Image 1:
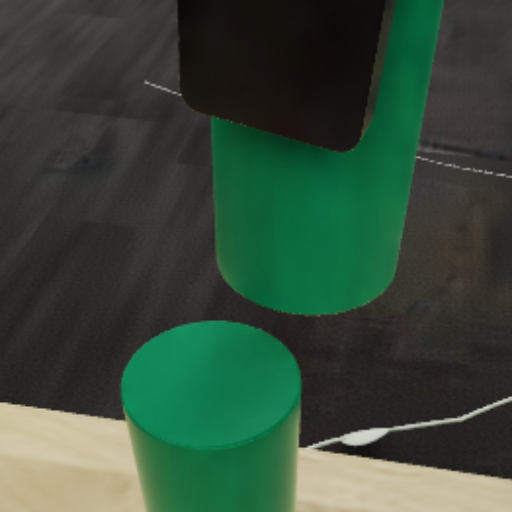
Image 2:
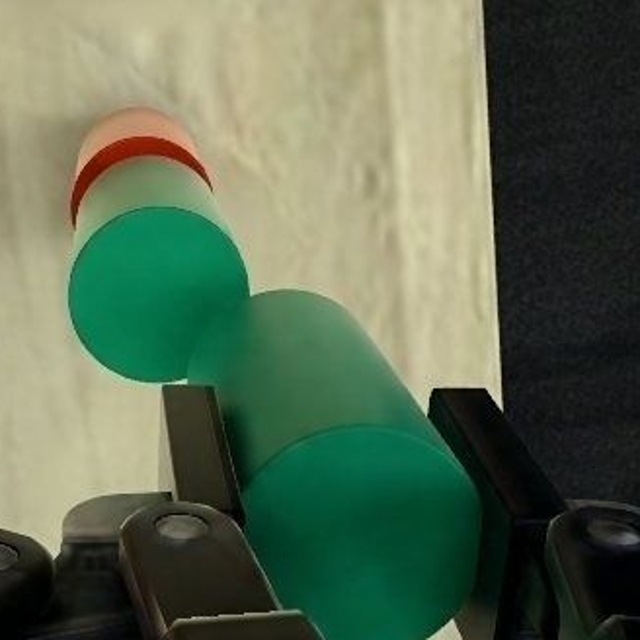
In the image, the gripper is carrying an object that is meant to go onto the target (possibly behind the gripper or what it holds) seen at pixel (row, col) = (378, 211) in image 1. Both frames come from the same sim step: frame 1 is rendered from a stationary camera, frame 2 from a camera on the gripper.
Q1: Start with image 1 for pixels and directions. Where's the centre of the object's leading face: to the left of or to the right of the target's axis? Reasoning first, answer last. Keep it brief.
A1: Leading end at (306, 258), target at (211, 378)
Gap along the axis ≈ 13.5 mm
Pushed straight on, it lands at (304, 321)
Its miss has a component of 93.4 px right
Scale that way ≈ 5.88 px/mm
Offset = 93.4 / 5.88 = 15.9 mm
Final answer: right

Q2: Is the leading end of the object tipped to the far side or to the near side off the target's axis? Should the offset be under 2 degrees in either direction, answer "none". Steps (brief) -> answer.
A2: If it were straight, the object would be seen about 54° from end-on
It's seen about 54° from end-on
Its back end leans 54 - 54 = 0°
Final answer: none

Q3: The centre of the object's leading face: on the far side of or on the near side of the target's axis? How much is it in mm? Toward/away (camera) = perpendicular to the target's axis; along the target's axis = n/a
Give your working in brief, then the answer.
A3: Image 1: leading end at (306, 258), target at (211, 378)
Image 2: leading end at (281, 381), target at (158, 297)
Let g be the gap along the axis, d the offset away from image 1's camera, and s the offset to the right in image 1
s ≈ 15.9 mm
In image 1 it looks 18.2 mm out along the axis: 0.7 g + 0.71 d - 0.07 s = 18.2
In image 2 it looks 16.9 mm across the axis (right is positive): 0.98 d + 0.21 s = 16.9
Solving: g = 13.6 mm, d = 13.8 mm
Final answer: far side, 13.8 mm
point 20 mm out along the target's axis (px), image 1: (203, 280)
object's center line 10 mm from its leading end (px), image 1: (310, 205)
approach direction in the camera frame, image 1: [-0.03, 0.69, 0.73]
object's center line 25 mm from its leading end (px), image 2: (307, 439)
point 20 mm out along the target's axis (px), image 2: (163, 329)
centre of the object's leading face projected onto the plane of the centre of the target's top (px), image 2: (271, 356)

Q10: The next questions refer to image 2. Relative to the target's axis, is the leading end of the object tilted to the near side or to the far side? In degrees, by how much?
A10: near side, 1 degree
